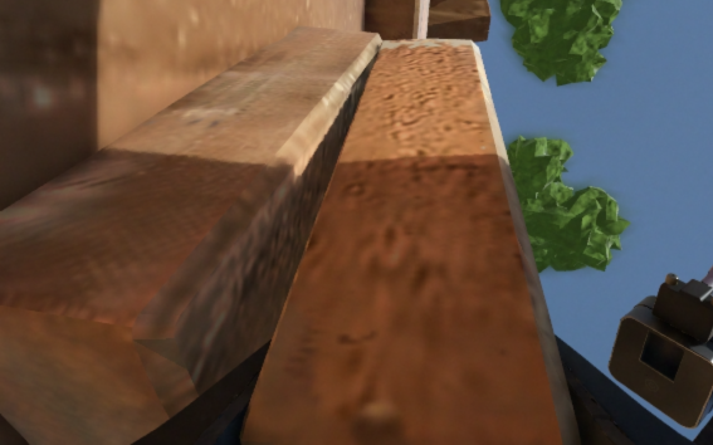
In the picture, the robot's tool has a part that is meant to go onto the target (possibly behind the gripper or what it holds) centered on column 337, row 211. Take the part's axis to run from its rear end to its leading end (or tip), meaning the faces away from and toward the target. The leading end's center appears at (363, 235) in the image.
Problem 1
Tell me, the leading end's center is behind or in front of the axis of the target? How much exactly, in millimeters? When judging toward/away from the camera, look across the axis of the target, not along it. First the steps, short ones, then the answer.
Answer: Leading end at (363, 235), target at (337, 211)
Gap along the axis ≈ 13.3 mm
Pushed straight on, it lands at (330, 230)
Its miss has a component of 3.5 px toward the viewer
Scale that way ≈ 0.61 px/mm
Offset = 3.5 / 0.61 = 5.7 mm
Final answer: 5.7 mm in front
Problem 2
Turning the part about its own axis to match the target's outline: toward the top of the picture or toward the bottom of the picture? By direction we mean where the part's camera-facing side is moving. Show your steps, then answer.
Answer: Across its leading end, its midline runs from (349, 123) to (373, 314)
Matched to the target, that would run from (350, 121) to (372, 317)
So it's rolled about 2° toward the bottom of the picture
Final answer: up
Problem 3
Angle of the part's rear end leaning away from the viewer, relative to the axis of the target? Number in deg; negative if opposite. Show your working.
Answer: If it were straight, the part would be seen about 80° from end-on
It's seen about 80° from end-on
Its rear end leans 80 - 80 = 0°
Final answer: 0
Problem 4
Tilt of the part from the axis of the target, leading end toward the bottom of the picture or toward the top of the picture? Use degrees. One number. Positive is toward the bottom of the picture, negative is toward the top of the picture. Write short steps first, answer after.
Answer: Leading end at (363, 235)
50 mm back along its center line: (490, 237)
If it were straight, that would be at (489, 253)
The difference has a component of 16.4 px toward the top of the picture
At about 2.59 px/mm, that's 16.4 / 2.59 = 6.3 mm
Its rear end leans asin(6.3 / 50) = 7° that way, so its leading end points toward the bottom of the picture
Final answer: +7
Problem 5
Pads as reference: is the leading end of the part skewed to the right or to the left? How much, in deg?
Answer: 88° left
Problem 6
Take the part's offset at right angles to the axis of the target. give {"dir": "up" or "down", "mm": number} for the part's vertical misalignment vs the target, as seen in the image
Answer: {"dir": "down", "mm": 8.2}
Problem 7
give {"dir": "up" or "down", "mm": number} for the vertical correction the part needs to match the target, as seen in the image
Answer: {"dir": "up", "mm": 8.2}
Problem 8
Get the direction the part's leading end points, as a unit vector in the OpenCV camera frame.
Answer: [-1.00, -0.01, 0.08]
